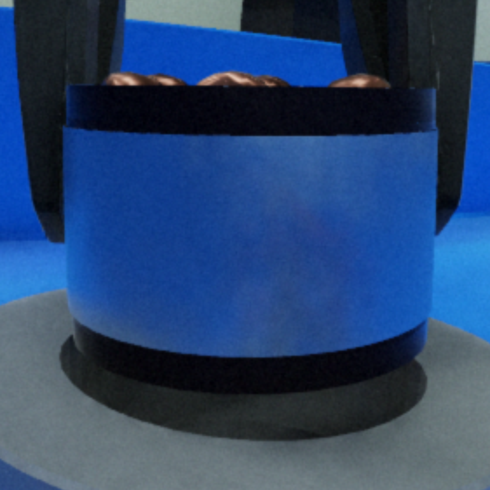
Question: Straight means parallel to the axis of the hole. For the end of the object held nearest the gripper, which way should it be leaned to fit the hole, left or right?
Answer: right
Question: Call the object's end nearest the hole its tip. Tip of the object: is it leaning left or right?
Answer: Right.
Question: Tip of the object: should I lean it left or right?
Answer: Left.
